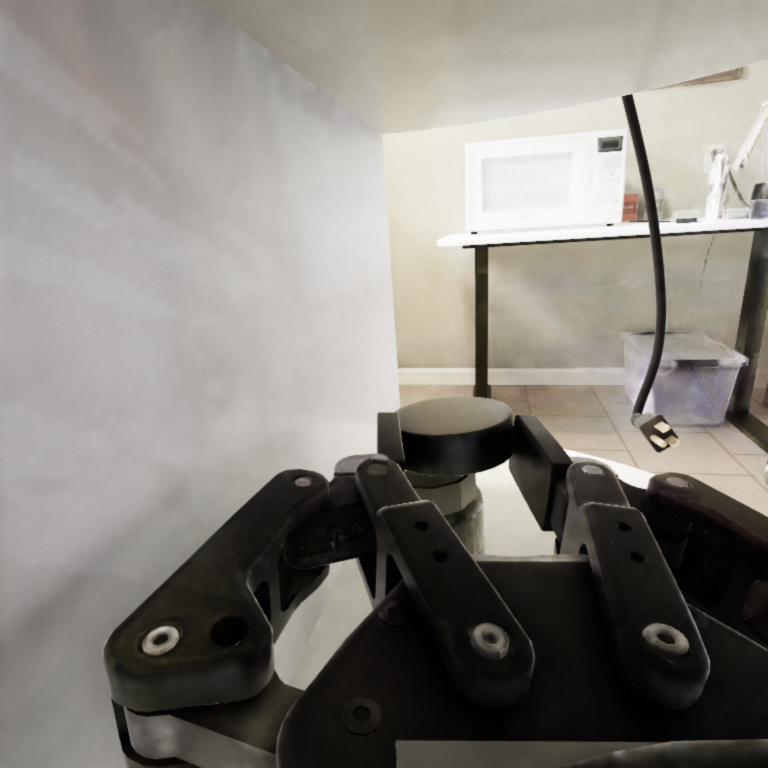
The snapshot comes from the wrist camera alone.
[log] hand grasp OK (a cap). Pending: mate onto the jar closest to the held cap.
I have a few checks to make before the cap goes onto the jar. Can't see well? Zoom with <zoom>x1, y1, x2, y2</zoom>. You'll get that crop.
<zoom>280, 290, 600, 610</zoom>
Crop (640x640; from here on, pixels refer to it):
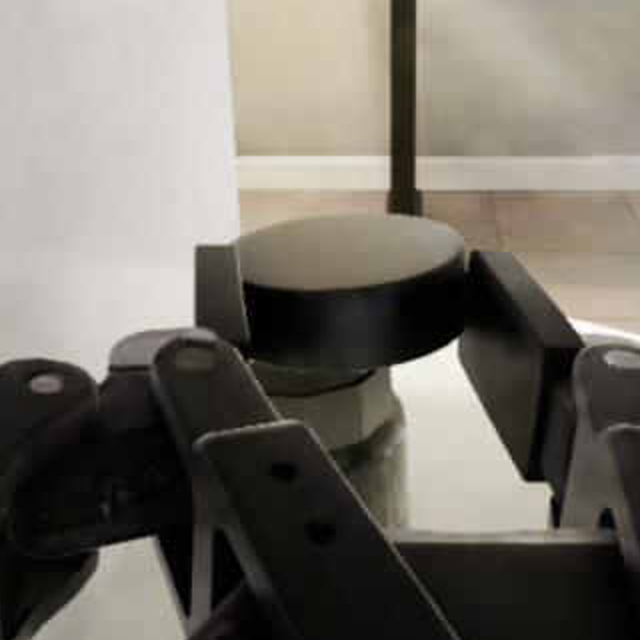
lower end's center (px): (343, 321)
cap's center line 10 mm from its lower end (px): (338, 270)
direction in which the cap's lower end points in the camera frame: [0.12, 0.96, 0.24]
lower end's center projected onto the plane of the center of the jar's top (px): (343, 344)
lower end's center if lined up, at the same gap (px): (286, 322)

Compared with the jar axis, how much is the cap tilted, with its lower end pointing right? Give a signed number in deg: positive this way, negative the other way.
+3

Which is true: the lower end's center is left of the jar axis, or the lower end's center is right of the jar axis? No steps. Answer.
right

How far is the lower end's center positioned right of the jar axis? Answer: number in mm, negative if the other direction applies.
+10.3

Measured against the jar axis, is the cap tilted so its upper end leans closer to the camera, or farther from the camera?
farther

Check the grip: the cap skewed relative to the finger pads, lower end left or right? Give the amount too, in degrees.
right, 8°

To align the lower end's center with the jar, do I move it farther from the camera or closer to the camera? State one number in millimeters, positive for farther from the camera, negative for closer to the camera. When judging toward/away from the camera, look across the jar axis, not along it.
+0.2
